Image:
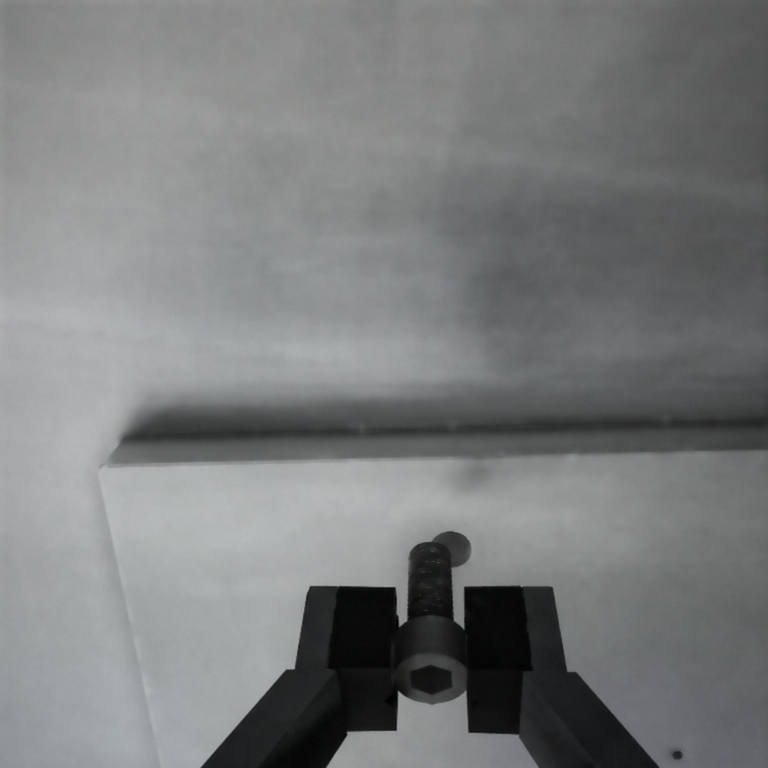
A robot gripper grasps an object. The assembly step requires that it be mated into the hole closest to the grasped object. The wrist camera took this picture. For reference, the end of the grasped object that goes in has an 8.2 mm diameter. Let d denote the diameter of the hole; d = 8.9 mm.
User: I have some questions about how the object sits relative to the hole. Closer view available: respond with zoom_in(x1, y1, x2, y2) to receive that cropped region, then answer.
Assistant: zoom_in(270, 420, 580, 730)
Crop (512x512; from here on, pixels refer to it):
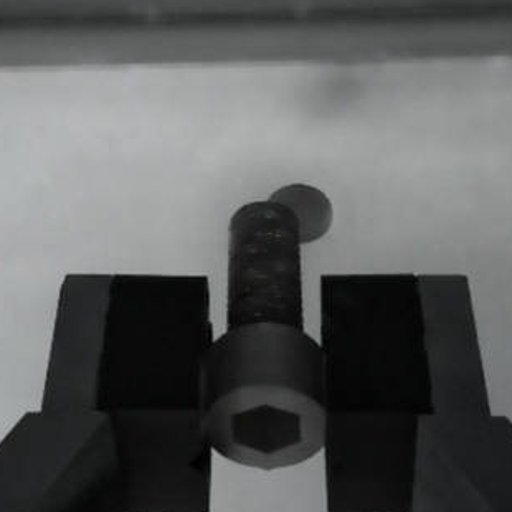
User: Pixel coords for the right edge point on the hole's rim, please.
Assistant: [333, 214]
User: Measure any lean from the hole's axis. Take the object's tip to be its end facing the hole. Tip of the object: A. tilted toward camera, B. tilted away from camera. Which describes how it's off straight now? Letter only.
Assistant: A
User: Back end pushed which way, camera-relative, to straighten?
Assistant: Toward the camera.
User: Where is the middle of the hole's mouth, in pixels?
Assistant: [298, 214]
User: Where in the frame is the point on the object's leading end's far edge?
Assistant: [264, 249]
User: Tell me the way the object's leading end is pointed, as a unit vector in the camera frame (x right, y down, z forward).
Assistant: [0.04, -0.52, 0.85]
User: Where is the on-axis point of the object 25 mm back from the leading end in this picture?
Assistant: [266, 401]
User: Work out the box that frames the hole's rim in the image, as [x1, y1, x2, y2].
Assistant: [264, 185, 332, 243]
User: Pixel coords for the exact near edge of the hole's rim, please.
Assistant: [298, 184]
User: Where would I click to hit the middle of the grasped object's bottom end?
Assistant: [263, 223]
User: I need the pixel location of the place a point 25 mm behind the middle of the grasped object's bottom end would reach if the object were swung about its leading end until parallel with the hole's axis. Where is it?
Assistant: [262, 368]
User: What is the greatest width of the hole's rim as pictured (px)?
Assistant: 69 px
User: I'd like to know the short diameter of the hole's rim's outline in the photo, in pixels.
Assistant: 58 px
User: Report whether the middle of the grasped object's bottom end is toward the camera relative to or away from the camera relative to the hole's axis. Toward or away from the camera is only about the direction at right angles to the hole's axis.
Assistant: toward
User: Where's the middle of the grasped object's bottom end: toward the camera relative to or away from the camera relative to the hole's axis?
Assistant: toward
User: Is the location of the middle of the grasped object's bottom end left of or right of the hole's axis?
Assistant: left
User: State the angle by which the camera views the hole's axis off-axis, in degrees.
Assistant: 34°
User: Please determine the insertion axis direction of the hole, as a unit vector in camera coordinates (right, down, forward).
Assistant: [0.06, -0.36, 0.93]
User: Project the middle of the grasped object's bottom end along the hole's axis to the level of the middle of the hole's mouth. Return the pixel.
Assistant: [264, 154]
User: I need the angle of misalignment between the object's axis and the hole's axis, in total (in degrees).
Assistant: 10°
